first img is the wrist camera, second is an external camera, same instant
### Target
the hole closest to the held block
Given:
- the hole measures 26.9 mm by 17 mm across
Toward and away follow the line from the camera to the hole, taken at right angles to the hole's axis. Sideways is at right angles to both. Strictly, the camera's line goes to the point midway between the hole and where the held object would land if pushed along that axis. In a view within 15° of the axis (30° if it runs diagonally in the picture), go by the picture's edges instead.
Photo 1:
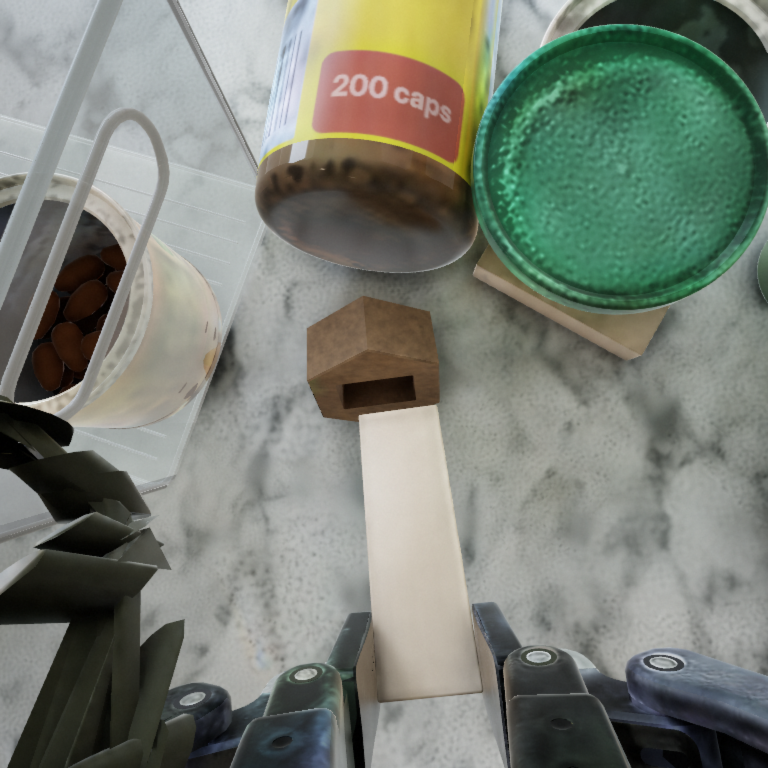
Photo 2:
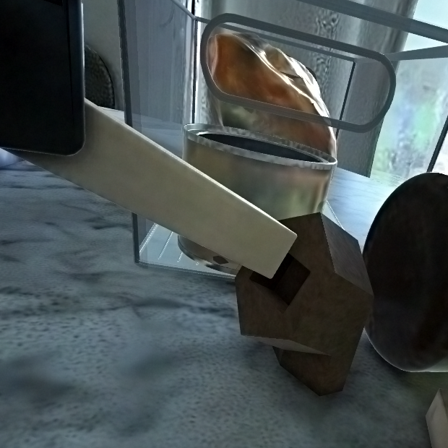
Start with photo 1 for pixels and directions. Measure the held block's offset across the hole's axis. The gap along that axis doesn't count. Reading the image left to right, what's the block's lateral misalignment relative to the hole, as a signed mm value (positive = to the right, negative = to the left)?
+6.5 mm

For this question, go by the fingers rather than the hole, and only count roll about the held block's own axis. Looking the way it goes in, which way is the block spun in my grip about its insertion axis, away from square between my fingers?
Counterclockwise

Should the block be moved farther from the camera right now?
Yes
